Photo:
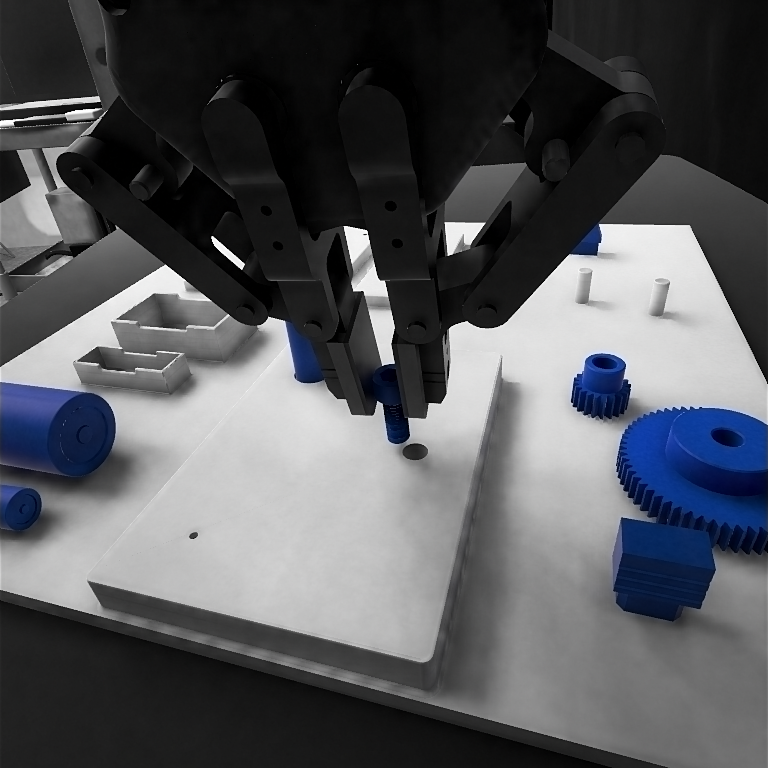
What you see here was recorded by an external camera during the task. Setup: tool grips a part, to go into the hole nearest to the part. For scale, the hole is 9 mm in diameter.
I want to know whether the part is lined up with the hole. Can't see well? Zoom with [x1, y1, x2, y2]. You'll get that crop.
[330, 350, 470, 490]
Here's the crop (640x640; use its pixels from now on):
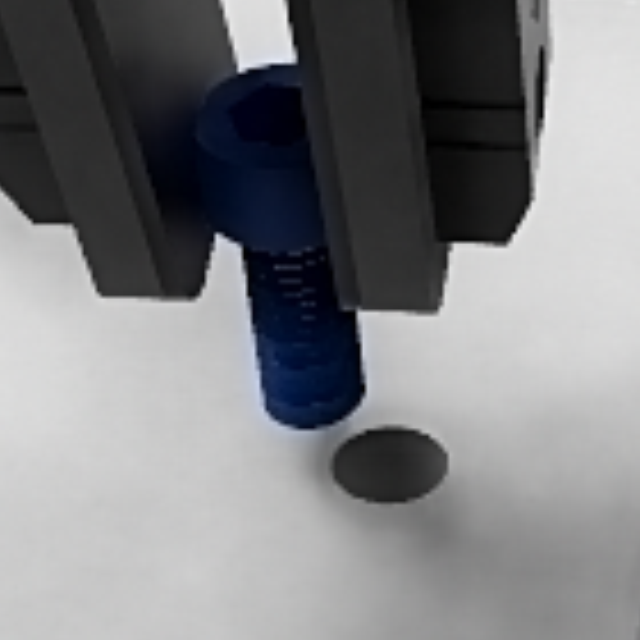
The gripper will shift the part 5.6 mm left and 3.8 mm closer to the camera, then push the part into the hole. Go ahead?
No. That move goes the wrong way. Swing the part's tail end 4.8° farther from the camera, pivoting on its lower end. Shift the part 5.6 mm right and 3.8 mm closer to the camera. Then push it straight in.
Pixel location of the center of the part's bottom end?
(314, 395)
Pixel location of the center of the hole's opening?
(390, 463)
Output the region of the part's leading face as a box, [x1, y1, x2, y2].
[262, 359, 366, 432]
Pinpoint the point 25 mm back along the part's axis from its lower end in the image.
(282, 148)
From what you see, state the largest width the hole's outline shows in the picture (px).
114 px
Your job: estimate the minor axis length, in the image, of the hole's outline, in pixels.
74 px
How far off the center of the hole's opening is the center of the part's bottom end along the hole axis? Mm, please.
4.3 mm
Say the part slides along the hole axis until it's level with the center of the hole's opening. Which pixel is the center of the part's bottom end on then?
(317, 437)
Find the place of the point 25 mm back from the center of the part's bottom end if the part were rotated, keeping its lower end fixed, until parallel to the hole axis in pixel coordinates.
(292, 130)
